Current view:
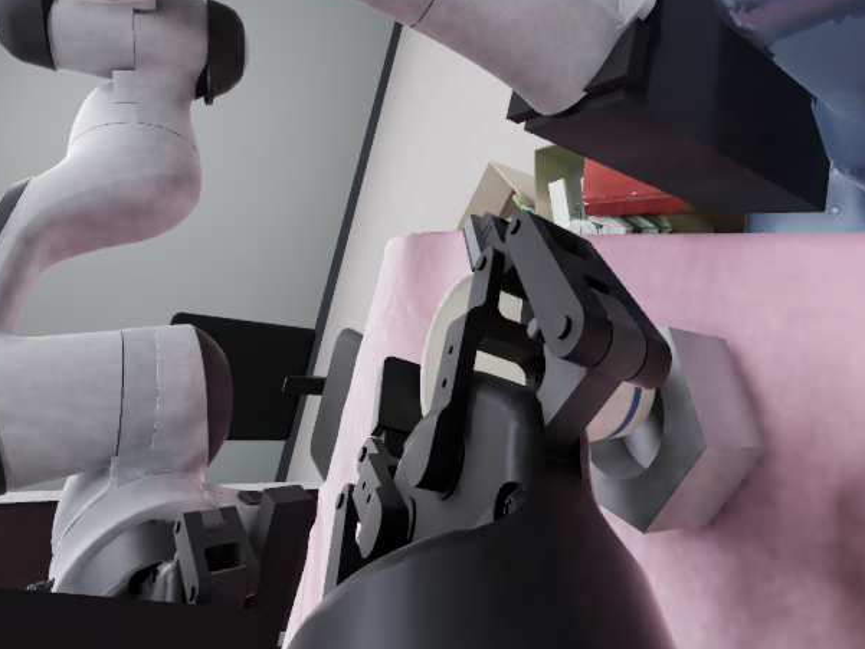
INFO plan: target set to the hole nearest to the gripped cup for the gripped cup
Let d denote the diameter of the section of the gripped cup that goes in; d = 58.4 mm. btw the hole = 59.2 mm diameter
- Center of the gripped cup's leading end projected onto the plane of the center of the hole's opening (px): (620, 379)
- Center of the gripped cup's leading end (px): (610, 378)
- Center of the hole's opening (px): (614, 409)
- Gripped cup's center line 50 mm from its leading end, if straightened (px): (528, 369)
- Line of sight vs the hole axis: 43°
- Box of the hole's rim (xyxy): [573, 347, 663, 478]
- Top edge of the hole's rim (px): (614, 346)
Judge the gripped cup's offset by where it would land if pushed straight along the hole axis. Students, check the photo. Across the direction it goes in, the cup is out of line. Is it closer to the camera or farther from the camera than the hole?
Closer
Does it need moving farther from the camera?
Yes.
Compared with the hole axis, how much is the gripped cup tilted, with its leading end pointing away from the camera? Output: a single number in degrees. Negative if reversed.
4
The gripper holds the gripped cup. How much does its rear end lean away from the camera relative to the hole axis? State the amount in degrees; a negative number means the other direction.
-4
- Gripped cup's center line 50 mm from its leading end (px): (533, 367)
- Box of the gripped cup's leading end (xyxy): [571, 324, 656, 437]
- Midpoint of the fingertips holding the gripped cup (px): (443, 299)
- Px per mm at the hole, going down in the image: 2.2
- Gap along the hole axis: 7 mm
